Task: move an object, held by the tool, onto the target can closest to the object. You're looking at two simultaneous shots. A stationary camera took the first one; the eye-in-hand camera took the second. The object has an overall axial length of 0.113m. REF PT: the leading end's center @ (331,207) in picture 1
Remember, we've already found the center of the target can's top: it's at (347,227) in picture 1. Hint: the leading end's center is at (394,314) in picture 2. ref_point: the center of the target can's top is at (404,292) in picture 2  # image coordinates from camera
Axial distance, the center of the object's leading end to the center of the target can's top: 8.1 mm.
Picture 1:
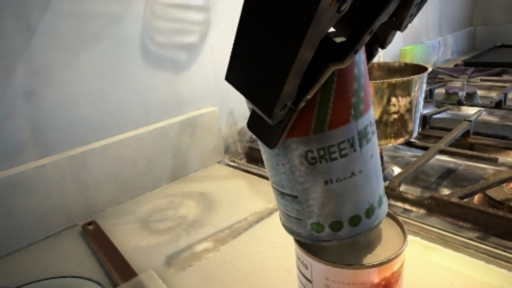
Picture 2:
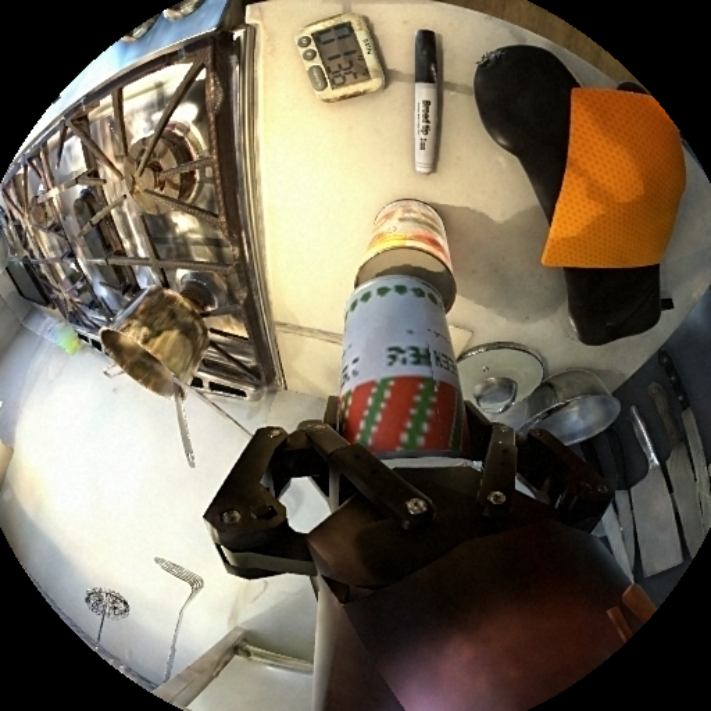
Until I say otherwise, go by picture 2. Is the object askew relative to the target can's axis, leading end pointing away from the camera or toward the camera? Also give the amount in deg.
5° toward
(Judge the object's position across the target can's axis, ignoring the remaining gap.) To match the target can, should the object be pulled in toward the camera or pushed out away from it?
Pulled in
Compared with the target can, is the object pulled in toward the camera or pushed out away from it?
Pushed out
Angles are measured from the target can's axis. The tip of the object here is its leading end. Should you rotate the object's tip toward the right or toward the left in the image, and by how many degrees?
Toward the right, 9°
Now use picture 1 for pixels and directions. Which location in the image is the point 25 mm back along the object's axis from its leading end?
(325,178)
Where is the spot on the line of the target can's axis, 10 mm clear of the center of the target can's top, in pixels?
(347,215)
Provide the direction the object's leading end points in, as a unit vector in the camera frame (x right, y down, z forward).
[0.27, 0.88, 0.40]
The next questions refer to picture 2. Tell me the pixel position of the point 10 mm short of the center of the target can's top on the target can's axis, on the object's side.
(404,301)
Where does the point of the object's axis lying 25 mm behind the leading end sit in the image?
(396,340)
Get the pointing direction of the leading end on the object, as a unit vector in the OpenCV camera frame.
[0.03, -0.82, 0.57]
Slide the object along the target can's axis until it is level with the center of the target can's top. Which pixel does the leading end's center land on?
(395,307)
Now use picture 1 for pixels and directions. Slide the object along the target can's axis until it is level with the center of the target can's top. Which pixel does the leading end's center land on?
(332,217)
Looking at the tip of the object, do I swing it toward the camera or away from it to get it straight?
Toward
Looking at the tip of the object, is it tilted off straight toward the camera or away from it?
Away
